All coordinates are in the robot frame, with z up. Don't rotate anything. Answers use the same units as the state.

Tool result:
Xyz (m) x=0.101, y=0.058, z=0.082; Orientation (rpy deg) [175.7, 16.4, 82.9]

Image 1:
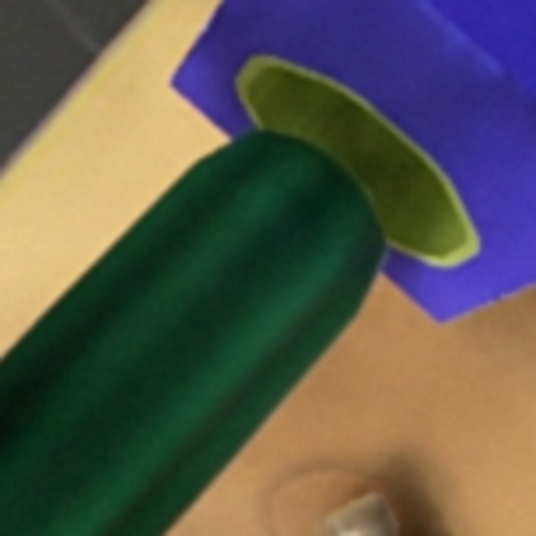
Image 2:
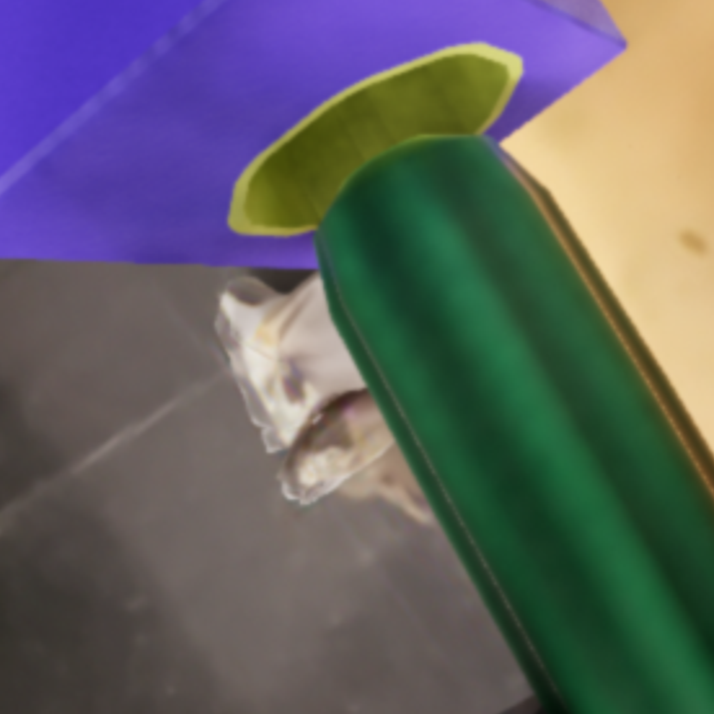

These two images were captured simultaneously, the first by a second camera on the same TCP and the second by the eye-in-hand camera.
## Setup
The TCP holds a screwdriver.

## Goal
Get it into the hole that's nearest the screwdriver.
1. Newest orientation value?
[175.7, 16.4, 82.9]

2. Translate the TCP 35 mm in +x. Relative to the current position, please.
x=0.035, y=0.000, z=0.000
